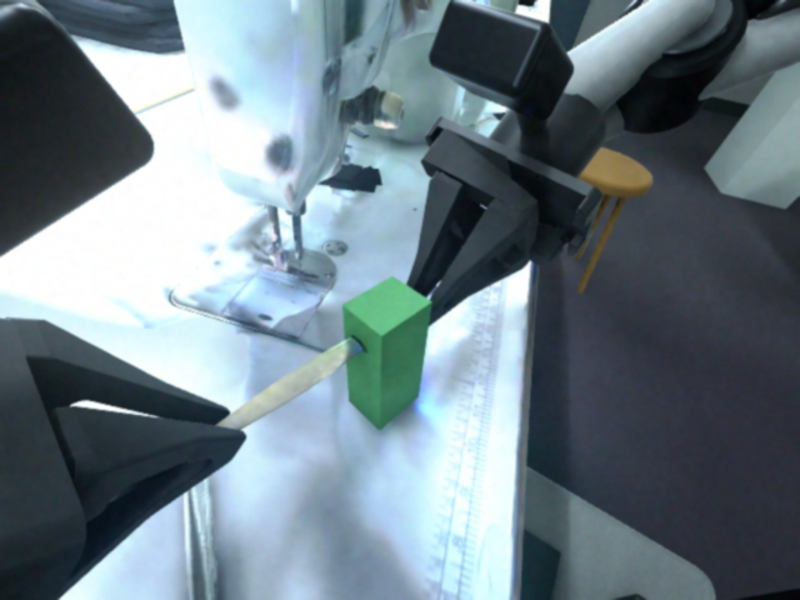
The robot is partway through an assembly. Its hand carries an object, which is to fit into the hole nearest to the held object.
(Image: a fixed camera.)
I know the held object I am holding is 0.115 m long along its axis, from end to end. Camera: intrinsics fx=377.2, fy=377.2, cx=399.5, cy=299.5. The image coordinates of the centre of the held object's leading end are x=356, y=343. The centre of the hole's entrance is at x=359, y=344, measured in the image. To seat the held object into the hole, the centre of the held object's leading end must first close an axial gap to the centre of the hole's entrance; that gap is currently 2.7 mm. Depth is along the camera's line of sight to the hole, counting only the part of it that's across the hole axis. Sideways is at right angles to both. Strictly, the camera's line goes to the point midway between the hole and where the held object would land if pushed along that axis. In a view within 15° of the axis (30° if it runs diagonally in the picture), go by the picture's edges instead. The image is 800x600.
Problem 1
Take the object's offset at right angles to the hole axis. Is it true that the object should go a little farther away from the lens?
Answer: Yes
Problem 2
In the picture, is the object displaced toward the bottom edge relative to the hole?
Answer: No
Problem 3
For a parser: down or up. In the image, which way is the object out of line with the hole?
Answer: up
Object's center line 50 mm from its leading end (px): x=268, y=400
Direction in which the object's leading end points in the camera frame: [0.71, -0.44, 0.55]
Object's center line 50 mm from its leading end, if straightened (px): x=269, y=401
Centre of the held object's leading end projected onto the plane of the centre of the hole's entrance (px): x=360, y=340
